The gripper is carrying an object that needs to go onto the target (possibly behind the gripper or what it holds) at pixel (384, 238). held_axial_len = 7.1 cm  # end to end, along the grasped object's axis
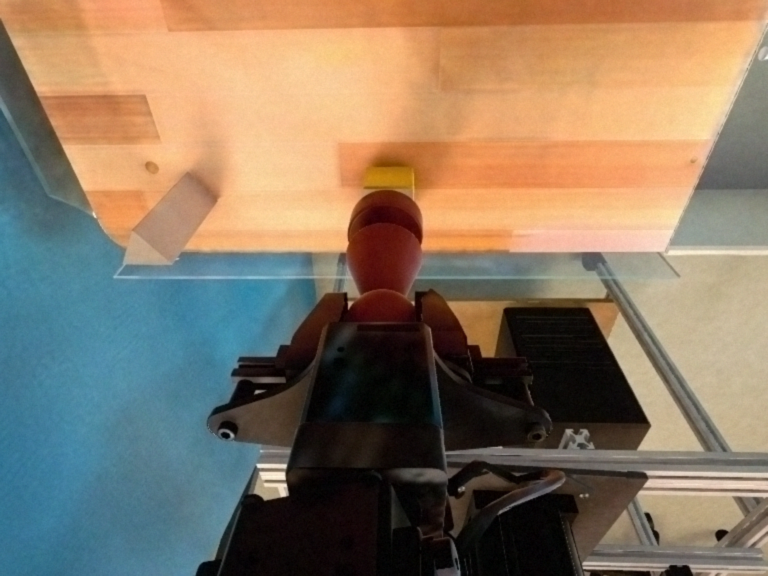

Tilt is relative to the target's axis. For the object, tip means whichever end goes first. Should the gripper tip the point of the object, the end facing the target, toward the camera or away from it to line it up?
Toward the camera
